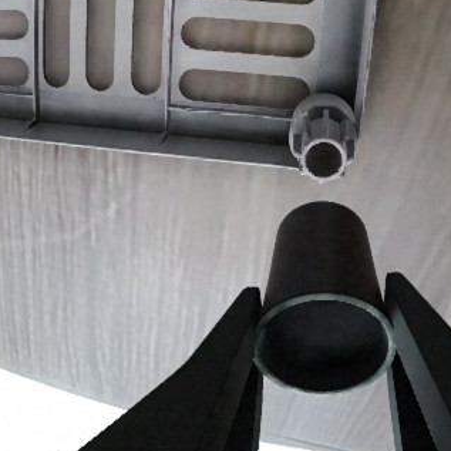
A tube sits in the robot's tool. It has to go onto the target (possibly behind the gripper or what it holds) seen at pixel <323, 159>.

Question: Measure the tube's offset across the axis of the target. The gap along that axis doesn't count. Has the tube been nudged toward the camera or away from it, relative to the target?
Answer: Away from it
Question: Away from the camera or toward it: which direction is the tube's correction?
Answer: Toward the camera.
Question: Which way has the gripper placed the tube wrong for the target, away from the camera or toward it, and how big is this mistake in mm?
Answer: Away from the camera, 8 mm.
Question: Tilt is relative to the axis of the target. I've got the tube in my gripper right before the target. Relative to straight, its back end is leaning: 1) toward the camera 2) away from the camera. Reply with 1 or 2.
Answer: 2
